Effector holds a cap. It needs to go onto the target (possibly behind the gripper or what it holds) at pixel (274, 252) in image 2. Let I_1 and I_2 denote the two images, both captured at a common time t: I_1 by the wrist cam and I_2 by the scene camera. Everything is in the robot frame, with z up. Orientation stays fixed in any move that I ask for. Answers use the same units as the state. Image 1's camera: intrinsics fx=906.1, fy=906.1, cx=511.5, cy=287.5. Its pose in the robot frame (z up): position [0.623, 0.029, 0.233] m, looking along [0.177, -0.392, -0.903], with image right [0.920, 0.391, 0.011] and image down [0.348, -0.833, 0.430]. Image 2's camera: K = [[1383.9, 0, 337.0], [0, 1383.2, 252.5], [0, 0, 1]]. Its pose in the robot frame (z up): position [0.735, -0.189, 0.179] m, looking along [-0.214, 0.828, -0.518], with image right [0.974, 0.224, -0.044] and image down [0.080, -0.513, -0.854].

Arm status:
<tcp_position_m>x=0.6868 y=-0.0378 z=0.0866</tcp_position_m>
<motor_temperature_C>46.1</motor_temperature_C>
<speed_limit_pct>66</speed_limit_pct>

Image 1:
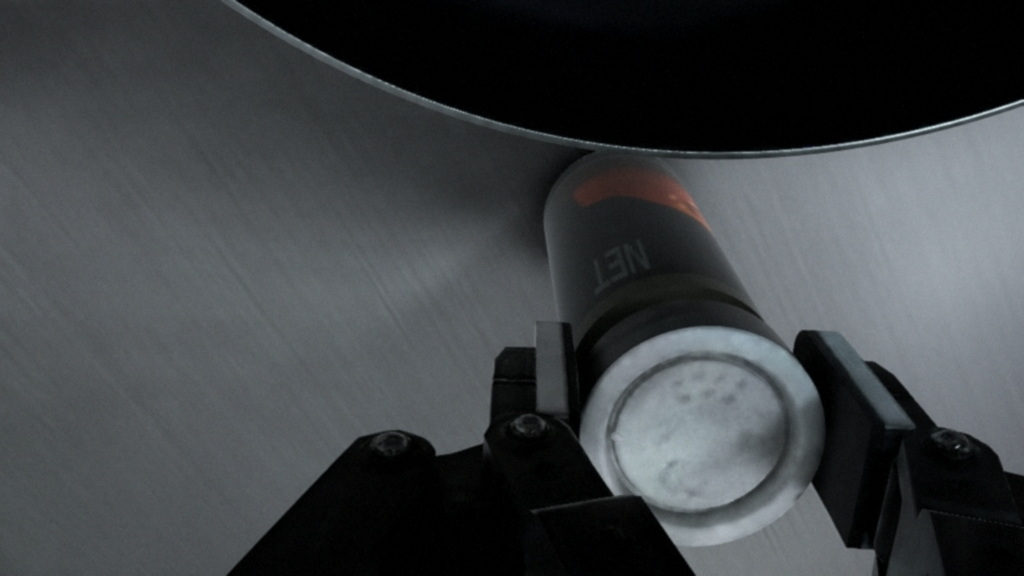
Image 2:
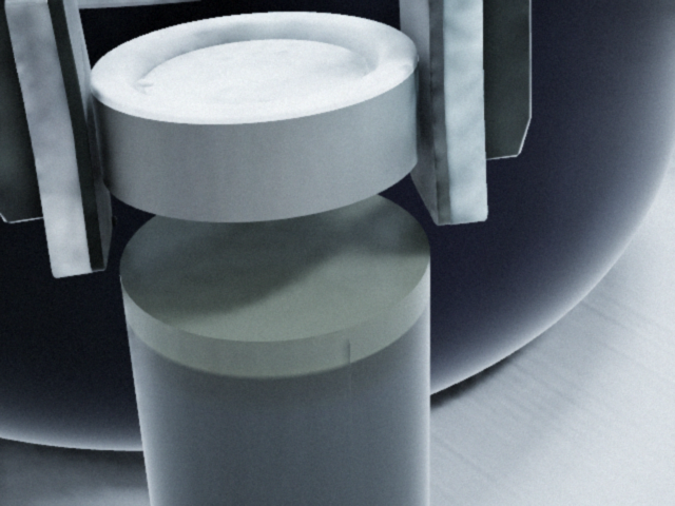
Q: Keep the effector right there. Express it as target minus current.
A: x=0.0000 y=0.0000 z=0.0000
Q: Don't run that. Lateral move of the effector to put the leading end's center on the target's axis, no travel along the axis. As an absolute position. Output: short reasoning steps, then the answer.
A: Now at x=0.6868 y=-0.0378 z=0.0866
Move by x=0.0015 y=-0.0024 z=0.0000
x: 0.6868 + 0.0015 = 0.6883
y: -0.0378 - 0.0024 = -0.0402
z: 0.0866 + 0.0000 = 0.0866
Answer: x=0.6883 y=-0.0402 z=0.0866
